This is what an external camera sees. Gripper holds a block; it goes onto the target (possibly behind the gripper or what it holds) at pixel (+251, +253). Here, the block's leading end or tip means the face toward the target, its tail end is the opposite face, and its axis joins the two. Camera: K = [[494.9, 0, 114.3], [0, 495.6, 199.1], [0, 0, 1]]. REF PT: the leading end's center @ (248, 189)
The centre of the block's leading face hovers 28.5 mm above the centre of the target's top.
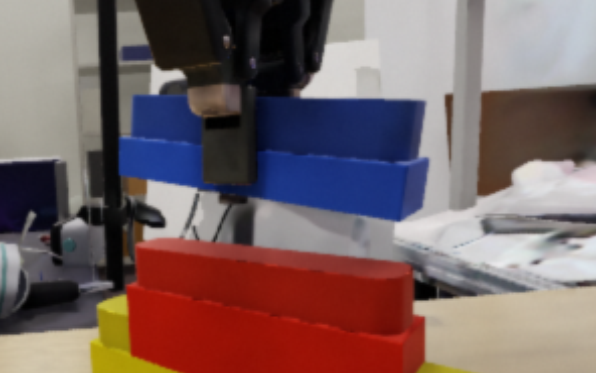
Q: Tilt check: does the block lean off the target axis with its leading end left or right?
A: left
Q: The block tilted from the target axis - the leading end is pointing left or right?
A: left
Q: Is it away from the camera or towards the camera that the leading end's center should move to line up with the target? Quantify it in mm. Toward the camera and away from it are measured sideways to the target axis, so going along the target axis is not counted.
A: Hard to tell from this view: probably between 3.0 mm towards and 14.0 mm away. I'd look again from closer, or from another side.
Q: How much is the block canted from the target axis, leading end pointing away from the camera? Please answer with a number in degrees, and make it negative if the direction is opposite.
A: 4.2
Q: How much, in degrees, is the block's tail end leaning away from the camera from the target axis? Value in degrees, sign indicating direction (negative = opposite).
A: -4.2
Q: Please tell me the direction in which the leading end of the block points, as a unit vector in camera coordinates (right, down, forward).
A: [-0.02, 0.98, 0.21]
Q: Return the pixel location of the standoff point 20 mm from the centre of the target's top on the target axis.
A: (250, 208)
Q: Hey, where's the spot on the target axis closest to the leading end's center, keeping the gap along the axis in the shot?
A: (249, 189)
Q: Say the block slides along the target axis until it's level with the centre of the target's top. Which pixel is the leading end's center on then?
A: (250, 253)
